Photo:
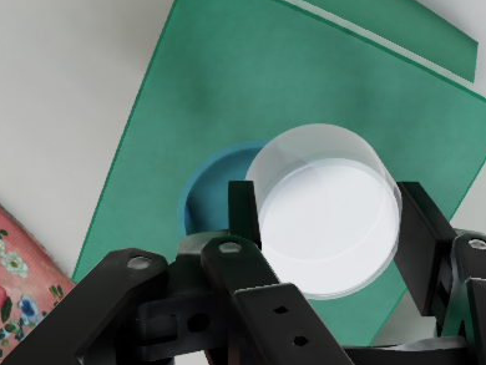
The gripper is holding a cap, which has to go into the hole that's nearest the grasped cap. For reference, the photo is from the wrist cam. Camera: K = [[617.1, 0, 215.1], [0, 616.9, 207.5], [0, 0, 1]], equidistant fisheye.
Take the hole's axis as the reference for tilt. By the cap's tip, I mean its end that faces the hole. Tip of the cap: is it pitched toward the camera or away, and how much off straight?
Away, 5°
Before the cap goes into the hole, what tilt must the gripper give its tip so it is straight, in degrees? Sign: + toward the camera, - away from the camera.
+5°
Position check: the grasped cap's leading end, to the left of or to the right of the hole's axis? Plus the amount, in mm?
Right, 19.0 mm
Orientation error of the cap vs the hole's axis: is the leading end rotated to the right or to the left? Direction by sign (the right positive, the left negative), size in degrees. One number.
-1
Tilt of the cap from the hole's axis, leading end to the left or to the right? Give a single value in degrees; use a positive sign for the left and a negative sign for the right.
1
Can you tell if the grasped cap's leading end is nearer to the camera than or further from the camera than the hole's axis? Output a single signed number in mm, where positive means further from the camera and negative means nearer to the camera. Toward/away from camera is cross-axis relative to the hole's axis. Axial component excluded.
-5.0
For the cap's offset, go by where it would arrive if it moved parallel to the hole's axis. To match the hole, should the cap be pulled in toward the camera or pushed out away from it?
Pushed out
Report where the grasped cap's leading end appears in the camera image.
(315, 195)
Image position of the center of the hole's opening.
(257, 217)
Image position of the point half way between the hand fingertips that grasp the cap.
(322, 211)
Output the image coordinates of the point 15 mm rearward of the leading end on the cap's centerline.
(322, 214)
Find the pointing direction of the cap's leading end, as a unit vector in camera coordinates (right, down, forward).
[0.00, -0.37, 0.93]
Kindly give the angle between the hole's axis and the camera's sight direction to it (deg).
28 degrees
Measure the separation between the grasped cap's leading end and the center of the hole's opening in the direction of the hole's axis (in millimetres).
3.7 mm
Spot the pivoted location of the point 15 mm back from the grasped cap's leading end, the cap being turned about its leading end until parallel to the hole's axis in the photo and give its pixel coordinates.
(322, 218)
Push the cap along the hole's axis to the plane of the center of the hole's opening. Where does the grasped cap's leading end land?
(313, 190)
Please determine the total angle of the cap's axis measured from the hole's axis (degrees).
5 degrees
